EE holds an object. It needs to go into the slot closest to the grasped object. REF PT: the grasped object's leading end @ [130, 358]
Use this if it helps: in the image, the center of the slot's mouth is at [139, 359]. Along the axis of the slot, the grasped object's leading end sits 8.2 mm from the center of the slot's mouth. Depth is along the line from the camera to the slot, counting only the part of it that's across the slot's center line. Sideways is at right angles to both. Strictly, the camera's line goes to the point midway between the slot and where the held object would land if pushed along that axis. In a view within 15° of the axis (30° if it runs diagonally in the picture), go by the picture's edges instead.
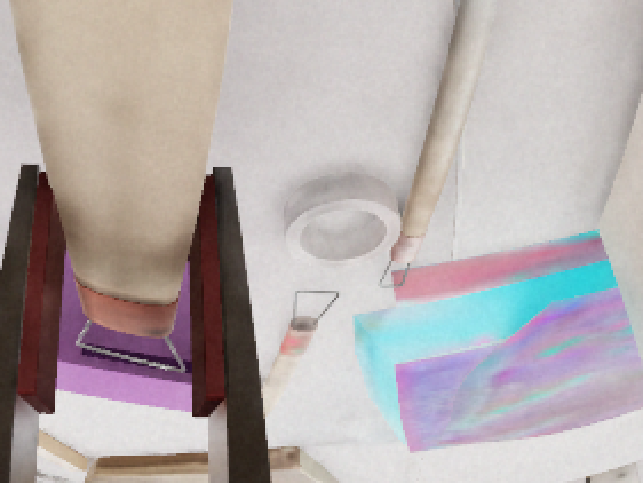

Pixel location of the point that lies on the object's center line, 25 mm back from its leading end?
[129, 341]

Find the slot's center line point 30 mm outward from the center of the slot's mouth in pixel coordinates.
[153, 328]

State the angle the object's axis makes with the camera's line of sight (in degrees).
13

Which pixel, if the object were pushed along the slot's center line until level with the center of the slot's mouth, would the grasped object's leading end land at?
[127, 366]

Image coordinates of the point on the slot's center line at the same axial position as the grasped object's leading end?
[143, 351]

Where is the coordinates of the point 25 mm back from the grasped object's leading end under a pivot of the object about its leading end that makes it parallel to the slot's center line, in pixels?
[140, 332]

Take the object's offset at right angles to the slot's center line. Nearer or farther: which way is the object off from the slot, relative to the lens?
Nearer

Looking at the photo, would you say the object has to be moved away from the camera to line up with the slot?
Yes

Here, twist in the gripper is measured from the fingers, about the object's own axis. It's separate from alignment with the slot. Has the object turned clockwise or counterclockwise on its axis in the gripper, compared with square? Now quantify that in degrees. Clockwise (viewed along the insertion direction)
14° clockwise

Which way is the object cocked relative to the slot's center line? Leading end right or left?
Right

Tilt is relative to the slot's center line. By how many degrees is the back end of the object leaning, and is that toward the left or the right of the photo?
5°, toward the left.

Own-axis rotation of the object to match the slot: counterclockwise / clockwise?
Counterclockwise

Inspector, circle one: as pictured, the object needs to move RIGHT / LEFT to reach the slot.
Right

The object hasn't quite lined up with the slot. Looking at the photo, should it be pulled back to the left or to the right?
It should be pulled back to the right.

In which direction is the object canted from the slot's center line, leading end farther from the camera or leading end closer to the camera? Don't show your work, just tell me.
Farther

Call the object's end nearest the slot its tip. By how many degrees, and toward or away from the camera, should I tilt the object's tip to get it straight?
10 degrees, toward the camera.

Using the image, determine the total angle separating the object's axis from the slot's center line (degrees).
11
